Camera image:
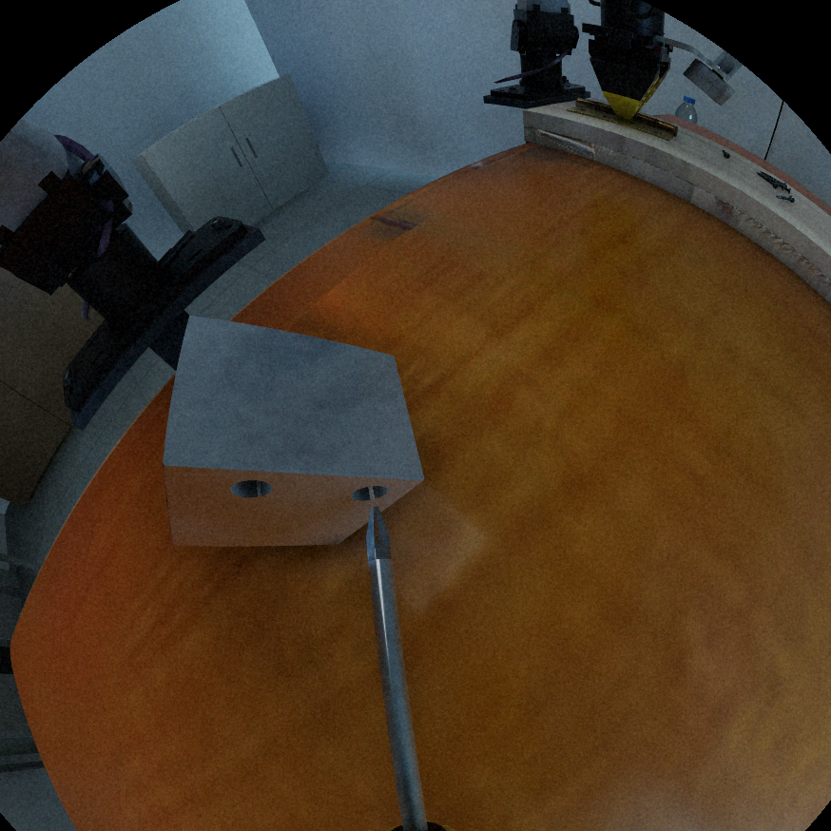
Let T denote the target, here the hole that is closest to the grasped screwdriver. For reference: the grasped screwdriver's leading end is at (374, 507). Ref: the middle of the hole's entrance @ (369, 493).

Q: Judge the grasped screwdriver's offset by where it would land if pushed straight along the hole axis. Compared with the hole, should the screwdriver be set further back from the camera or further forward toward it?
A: Further back
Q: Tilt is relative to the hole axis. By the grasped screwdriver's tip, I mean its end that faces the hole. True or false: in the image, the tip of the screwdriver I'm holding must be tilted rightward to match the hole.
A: False
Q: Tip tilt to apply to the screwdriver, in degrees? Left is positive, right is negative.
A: +5.0°
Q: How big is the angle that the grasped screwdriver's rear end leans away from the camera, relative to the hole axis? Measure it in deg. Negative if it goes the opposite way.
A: 0.0
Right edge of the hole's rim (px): (387, 490)
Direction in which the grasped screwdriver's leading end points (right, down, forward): [-0.12, -0.92, 0.38]
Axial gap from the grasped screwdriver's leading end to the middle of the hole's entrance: 5.7 mm
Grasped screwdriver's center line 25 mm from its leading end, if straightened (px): (395, 612)
